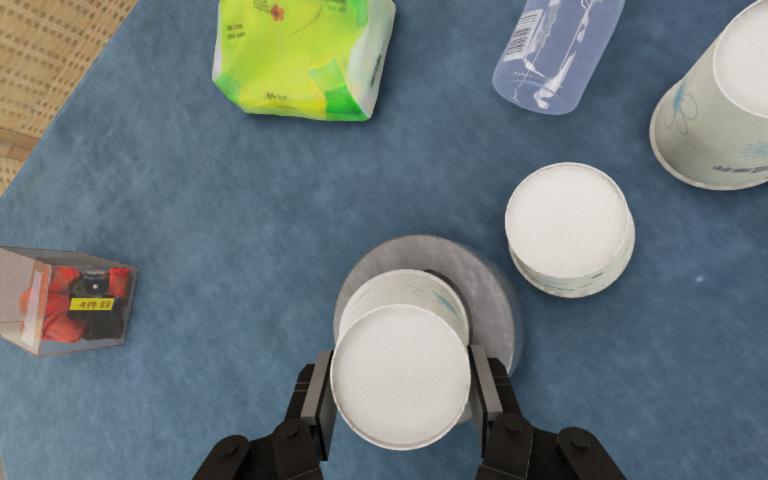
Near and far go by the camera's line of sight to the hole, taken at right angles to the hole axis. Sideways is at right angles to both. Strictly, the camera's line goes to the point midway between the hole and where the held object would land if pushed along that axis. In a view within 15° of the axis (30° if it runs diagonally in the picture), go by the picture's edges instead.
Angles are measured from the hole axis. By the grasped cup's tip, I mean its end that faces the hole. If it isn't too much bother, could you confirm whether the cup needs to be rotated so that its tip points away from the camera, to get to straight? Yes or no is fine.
No
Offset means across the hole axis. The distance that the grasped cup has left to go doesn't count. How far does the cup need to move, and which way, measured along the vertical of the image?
1.5 mm toward the top
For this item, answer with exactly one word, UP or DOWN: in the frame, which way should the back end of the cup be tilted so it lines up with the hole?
UP
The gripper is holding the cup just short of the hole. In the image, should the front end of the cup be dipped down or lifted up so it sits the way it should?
down
